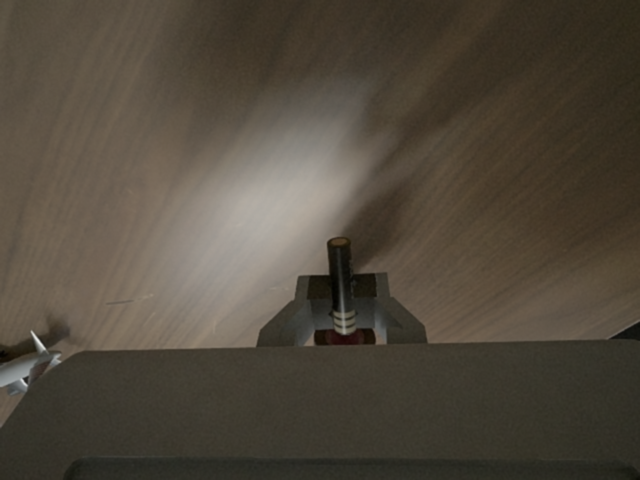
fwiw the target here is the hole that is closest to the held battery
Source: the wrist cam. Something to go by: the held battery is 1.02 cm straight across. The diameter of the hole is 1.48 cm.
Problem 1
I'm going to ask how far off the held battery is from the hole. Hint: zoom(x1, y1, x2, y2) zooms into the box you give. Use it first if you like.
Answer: zoom(280, 240, 410, 370)
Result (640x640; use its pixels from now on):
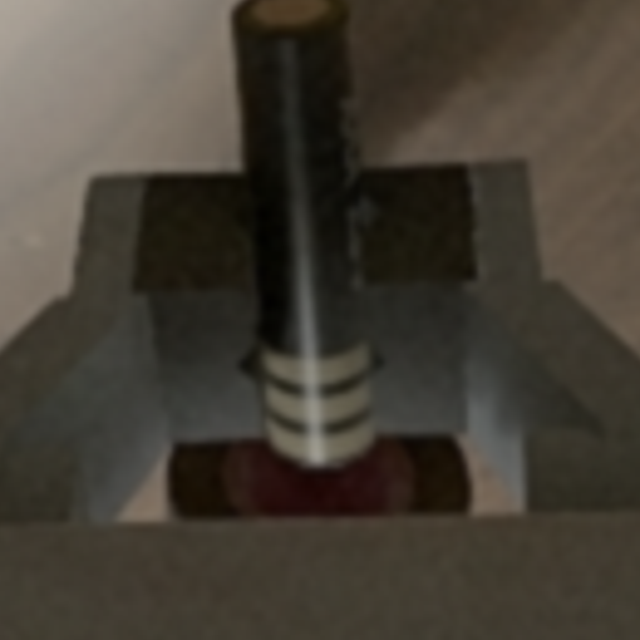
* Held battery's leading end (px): (324, 443)

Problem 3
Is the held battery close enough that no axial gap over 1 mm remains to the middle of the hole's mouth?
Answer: No
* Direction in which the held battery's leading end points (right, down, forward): [0.09, 0.90, 0.42]
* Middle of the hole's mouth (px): (318, 474)
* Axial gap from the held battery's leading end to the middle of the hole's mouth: 7.9 mm

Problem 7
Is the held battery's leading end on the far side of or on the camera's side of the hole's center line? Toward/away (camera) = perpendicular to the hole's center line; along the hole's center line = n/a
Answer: Camera's side

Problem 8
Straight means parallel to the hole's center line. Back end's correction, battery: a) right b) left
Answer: a

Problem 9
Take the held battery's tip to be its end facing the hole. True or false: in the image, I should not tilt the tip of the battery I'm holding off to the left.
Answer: False

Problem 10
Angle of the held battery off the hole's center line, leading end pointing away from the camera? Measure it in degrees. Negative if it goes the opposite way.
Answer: -10

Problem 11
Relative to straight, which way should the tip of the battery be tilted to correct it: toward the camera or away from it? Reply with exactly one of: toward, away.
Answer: away
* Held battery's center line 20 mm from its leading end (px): (309, 258)
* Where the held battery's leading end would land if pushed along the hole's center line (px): (320, 502)
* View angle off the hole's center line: 43°
